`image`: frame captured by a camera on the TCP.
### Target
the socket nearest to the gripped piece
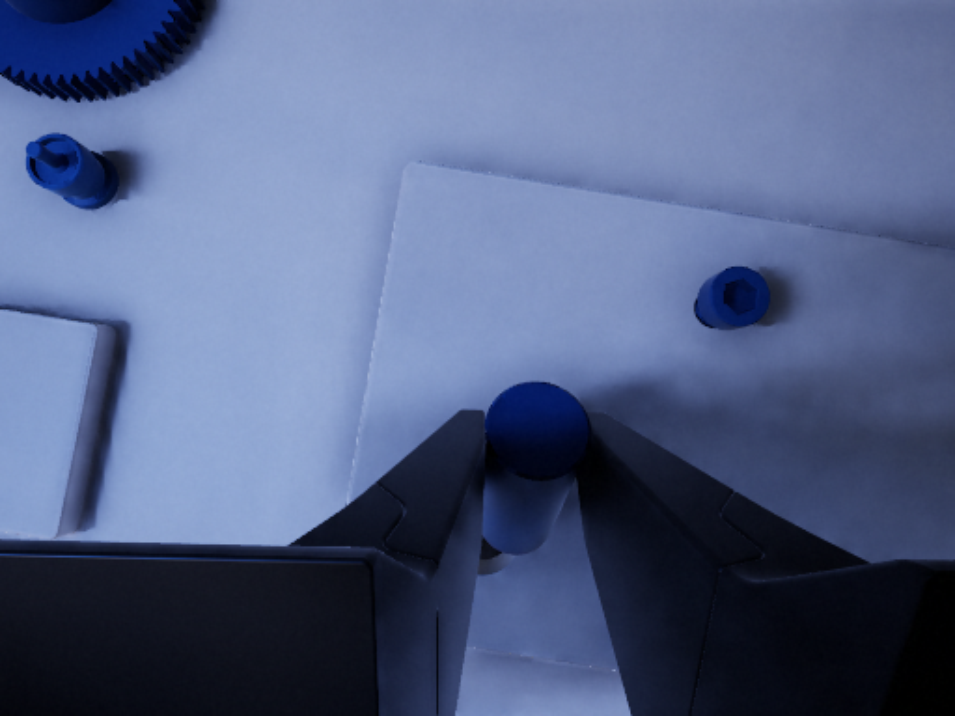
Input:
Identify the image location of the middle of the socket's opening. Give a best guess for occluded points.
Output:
(482, 536)
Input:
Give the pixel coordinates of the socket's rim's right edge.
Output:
(520, 536)
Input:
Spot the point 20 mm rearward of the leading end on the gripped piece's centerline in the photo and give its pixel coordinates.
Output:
(522, 488)
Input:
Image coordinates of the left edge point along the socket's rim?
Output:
(443, 536)
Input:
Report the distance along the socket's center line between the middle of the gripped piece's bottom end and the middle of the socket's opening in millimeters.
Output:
Hard to tell when looking along the axis: roughly 0 to 10 mm. A side view would settle it.
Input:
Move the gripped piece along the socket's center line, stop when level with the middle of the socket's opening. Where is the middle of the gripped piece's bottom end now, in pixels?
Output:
(513, 512)
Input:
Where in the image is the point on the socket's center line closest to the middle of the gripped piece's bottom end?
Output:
(482, 542)
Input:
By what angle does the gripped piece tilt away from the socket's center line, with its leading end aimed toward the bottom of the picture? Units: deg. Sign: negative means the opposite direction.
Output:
25
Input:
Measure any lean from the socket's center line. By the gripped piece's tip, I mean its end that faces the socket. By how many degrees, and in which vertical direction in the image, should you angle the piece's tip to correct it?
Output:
25° up
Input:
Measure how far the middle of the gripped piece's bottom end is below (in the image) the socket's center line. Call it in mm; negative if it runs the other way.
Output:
-5.1
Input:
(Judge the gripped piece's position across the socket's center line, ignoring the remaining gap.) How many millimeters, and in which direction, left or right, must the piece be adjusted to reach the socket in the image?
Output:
6.8 mm, left
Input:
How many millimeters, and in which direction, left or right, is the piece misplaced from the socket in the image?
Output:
6.8 mm, right
